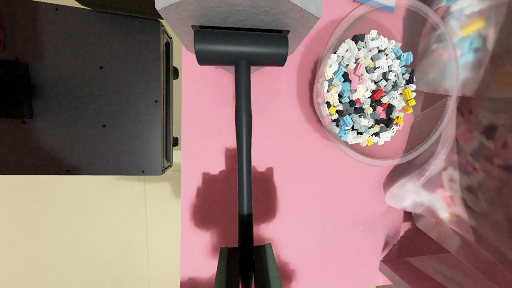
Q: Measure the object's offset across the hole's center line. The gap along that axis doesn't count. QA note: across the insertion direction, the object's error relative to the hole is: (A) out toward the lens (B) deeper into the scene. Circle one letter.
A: A
